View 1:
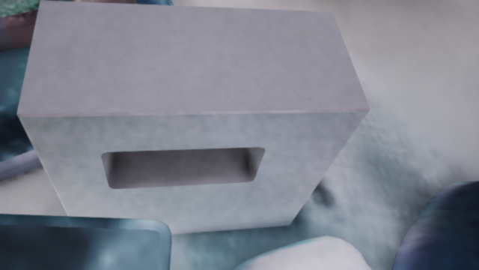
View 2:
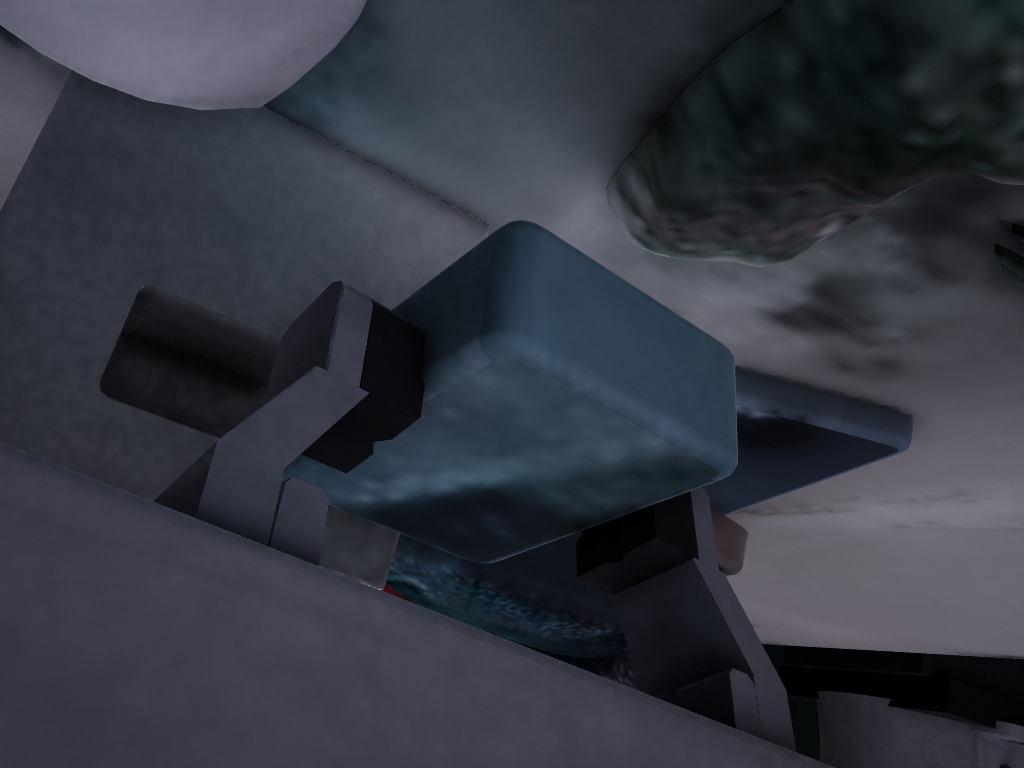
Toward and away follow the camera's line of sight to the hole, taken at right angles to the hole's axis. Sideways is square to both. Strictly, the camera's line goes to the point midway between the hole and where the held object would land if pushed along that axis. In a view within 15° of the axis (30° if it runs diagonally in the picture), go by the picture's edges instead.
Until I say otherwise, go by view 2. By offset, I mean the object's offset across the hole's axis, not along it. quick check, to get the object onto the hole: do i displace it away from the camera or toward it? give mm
toward the camera, 11 mm

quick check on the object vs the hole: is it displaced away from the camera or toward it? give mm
away from the camera, 11 mm

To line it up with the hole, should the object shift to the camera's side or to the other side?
the camera's side

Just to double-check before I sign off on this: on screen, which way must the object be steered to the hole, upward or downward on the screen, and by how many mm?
Upward, 28 mm

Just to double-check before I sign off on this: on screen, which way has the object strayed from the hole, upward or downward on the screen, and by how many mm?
Downward, 28 mm

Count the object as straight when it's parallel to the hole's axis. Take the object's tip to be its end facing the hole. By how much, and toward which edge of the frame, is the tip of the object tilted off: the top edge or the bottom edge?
6° toward the bottom edge

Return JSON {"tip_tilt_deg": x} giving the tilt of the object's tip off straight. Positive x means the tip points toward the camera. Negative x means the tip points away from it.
{"tip_tilt_deg": 14}
